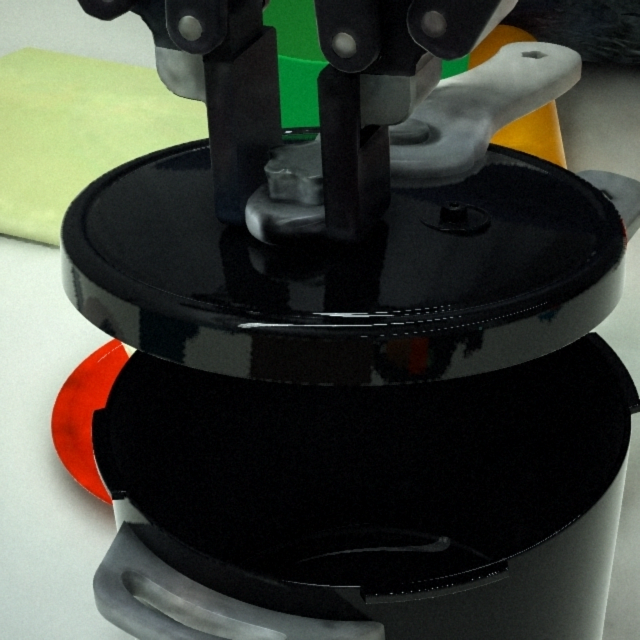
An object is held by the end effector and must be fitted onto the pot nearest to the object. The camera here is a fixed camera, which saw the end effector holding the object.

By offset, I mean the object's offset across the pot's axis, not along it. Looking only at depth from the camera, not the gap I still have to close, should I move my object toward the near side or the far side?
Toward the near side.

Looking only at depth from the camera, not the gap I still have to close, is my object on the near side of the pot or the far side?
It's on the far side.

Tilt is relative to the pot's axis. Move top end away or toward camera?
toward

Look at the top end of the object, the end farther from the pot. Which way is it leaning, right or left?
Right

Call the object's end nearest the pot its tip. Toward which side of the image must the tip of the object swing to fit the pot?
Right
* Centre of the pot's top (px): (366,408)
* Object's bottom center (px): (342,265)
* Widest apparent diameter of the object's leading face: 562 px
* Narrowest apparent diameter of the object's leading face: 218 px
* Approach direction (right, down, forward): [0.03, 0.82, 0.57]
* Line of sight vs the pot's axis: 53°
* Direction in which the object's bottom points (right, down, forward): [-0.01, 0.91, 0.41]
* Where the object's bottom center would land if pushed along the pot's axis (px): (344,340)
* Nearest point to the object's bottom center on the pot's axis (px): (365,330)
